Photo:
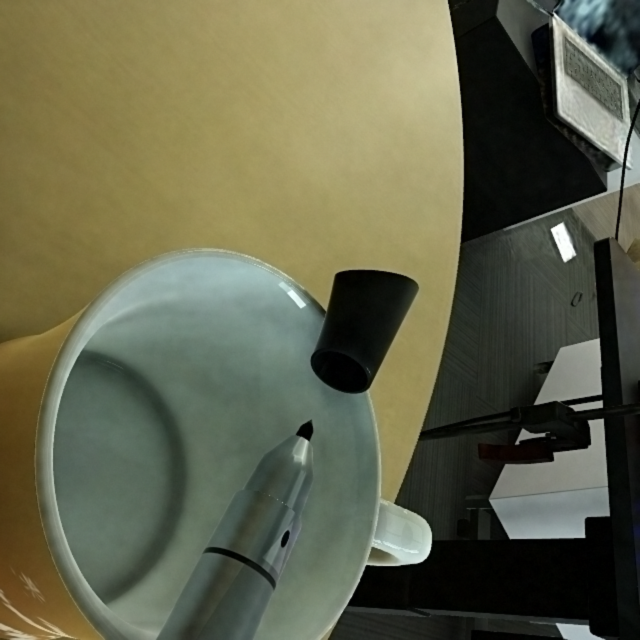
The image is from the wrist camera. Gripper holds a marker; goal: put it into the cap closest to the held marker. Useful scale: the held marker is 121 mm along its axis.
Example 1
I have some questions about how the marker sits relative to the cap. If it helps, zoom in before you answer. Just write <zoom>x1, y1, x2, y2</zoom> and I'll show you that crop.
<zoom>130, 270, 410, 550</zoom>
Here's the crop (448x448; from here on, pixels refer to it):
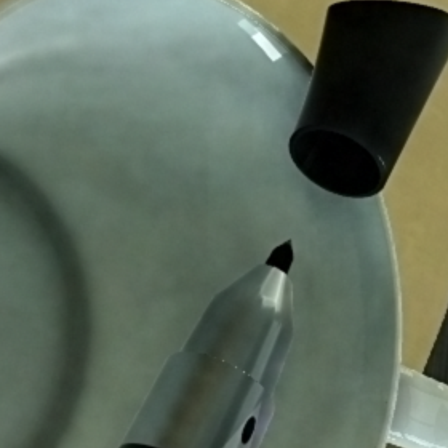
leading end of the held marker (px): [291, 238]
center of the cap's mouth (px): [337, 162]
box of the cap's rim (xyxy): [295, 129, 380, 194]
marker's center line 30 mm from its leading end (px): [198, 429]
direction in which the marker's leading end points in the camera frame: [0.37, -0.67, 0.64]
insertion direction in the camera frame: [0.39, -0.66, 0.64]
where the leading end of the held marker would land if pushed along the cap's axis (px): [335, 154]
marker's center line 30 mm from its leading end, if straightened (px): [192, 426]
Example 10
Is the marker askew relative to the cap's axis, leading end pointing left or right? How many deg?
left, 2°
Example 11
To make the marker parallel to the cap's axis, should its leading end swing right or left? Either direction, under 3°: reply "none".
none
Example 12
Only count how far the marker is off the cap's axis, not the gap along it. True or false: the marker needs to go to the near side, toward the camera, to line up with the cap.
False
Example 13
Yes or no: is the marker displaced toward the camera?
Yes
